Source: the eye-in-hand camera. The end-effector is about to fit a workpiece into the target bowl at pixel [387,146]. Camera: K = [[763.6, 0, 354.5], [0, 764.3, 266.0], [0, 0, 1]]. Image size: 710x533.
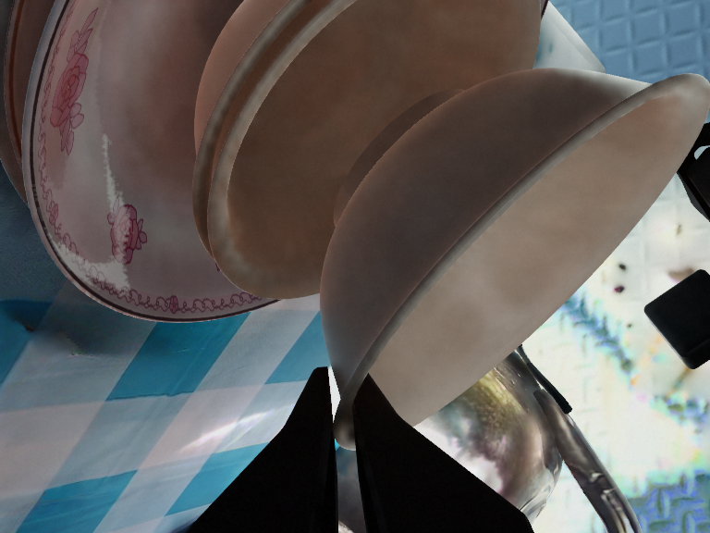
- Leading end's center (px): (406, 167)
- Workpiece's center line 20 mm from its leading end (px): (460, 218)
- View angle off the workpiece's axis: 65.9 degrees
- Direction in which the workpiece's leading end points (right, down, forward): [-0.63, -0.68, 0.37]
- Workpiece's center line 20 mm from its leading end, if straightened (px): (460, 215)
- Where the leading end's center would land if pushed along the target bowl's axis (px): (370, 134)
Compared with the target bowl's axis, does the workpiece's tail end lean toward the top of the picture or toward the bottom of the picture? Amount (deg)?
Down, 1.9 degrees
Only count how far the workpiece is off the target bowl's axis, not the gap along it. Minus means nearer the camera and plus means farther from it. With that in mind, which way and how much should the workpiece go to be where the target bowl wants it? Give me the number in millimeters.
+10.7 mm
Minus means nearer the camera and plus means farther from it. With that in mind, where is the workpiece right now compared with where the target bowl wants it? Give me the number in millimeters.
-10.7 mm
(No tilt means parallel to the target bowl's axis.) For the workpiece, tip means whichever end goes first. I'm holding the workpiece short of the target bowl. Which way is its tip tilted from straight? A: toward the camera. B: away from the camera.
A
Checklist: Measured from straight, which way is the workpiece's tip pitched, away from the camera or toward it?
The tip is pitched 4.2° toward the camera.
